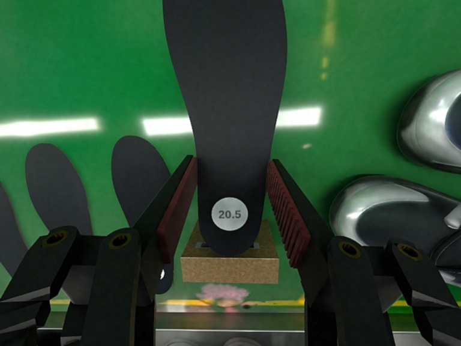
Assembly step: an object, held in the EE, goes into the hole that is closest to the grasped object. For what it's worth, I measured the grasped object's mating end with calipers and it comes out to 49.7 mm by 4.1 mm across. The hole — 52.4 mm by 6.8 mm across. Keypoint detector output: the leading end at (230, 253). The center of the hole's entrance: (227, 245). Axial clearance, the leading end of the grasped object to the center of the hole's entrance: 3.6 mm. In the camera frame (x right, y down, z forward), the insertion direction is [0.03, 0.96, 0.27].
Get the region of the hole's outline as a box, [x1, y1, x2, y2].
[200, 242, 254, 247]
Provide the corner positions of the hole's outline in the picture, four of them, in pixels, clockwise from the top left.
(201, 242), (253, 243), (254, 247), (200, 247)
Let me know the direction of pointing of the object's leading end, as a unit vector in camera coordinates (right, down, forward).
[0.04, 0.96, 0.27]
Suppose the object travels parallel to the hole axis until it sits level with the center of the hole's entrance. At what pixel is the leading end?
(230, 256)
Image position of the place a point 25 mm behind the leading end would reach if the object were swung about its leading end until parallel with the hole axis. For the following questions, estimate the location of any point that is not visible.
(230, 229)
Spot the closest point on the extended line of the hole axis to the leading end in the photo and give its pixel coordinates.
(227, 242)
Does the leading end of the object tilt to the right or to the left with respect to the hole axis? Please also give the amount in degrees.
right, 1°
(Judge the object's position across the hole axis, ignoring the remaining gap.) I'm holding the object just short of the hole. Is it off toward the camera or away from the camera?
It's off toward the camera.
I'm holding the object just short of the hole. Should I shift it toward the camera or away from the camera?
I should shift it away from the camera.
